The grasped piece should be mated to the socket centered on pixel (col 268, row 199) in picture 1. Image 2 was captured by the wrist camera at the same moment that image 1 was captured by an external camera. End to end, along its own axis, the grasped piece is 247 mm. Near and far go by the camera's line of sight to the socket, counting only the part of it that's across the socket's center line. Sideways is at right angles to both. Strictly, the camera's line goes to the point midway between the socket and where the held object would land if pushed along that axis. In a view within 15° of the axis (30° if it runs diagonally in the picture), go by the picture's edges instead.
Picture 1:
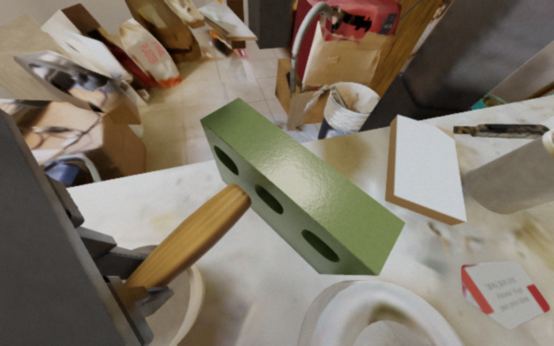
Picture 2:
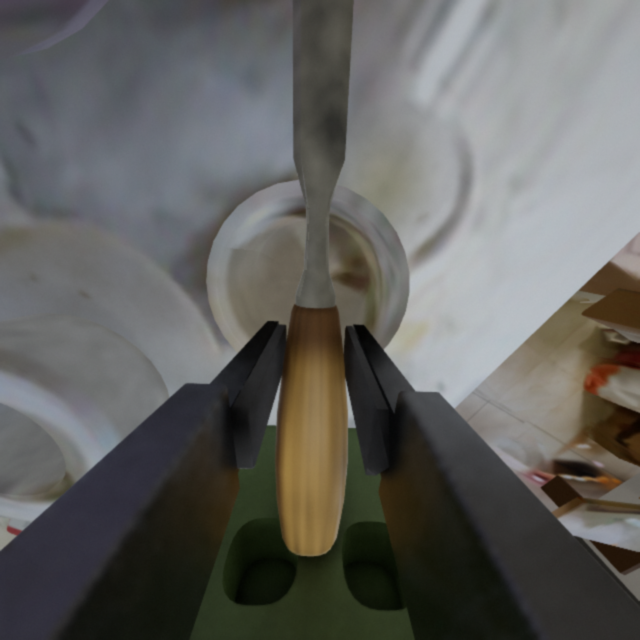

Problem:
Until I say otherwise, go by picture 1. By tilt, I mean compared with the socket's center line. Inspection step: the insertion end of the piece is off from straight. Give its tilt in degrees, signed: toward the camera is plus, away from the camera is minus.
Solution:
4°

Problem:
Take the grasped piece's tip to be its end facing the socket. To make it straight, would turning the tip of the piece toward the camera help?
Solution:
No

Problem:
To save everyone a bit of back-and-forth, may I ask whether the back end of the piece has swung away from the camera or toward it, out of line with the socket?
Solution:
Away

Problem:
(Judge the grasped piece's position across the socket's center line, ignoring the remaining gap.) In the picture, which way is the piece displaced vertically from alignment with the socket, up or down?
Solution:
Up

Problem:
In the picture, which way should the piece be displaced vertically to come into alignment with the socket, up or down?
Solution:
Down

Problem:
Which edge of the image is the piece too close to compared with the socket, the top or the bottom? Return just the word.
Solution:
top

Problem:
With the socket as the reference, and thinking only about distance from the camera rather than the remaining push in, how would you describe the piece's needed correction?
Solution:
Closer to the camera
